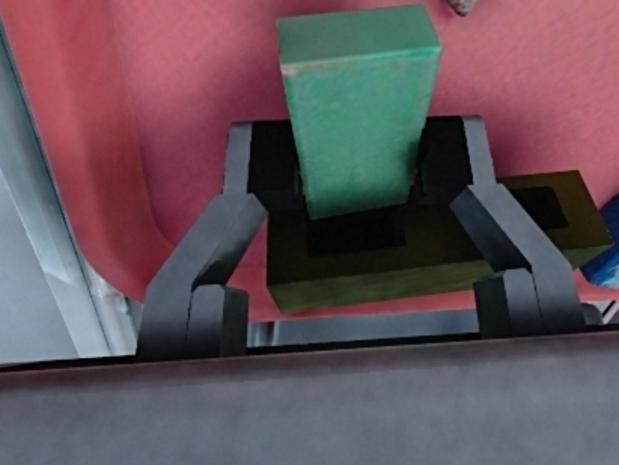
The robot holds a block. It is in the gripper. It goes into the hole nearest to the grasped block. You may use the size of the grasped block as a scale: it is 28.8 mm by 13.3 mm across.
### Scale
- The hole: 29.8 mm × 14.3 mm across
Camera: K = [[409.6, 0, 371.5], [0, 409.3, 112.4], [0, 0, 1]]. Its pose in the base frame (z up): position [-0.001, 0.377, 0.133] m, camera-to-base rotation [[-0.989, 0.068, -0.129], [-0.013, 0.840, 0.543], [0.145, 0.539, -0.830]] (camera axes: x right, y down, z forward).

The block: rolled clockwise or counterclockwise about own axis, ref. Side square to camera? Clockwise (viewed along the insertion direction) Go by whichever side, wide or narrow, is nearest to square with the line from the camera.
Counterclockwise
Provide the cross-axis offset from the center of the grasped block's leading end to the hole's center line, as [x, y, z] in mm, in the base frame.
[1.2, 2.9, 7.8]
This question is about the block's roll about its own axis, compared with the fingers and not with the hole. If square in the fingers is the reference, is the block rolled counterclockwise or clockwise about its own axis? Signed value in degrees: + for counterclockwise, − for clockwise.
8
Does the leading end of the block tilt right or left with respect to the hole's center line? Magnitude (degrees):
1 deg right
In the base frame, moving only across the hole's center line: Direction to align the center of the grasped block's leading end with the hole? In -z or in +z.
+z
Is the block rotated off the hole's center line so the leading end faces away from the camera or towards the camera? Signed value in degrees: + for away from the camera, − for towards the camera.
-1
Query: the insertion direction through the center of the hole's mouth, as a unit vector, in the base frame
[0.00, 0.94, -0.35]
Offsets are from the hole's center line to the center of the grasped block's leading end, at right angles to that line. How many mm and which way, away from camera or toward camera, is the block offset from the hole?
8.4 mm away from the camera.
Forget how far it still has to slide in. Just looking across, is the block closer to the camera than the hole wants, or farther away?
farther away
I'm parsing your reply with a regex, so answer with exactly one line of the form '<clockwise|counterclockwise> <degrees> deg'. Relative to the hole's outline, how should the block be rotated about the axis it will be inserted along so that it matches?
clockwise 4 deg
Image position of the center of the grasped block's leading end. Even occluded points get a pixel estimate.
[355, 192]
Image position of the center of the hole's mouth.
[353, 227]
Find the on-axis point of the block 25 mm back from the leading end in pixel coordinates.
[356, 145]
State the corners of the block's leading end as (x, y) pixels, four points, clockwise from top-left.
[304, 180], [396, 165], [407, 203], [309, 221]
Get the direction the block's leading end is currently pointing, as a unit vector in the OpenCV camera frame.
[-0.04, 0.62, 0.78]
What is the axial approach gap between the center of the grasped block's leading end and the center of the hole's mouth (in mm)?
6.6
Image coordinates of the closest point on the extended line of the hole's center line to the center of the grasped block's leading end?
[354, 218]
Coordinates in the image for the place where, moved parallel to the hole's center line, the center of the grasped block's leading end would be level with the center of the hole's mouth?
[354, 201]
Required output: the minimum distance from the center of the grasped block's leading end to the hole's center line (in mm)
8.4
